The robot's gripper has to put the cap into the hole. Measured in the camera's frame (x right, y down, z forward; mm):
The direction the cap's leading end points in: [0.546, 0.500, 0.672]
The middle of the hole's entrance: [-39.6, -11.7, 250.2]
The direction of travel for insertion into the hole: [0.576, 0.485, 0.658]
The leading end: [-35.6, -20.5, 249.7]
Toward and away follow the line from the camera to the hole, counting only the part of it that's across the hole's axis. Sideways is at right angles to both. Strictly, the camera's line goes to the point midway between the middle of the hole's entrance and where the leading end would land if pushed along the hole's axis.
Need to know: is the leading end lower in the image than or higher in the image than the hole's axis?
higher
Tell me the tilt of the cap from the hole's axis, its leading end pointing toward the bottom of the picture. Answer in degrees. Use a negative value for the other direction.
2
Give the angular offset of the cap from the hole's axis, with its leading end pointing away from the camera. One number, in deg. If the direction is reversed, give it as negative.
1
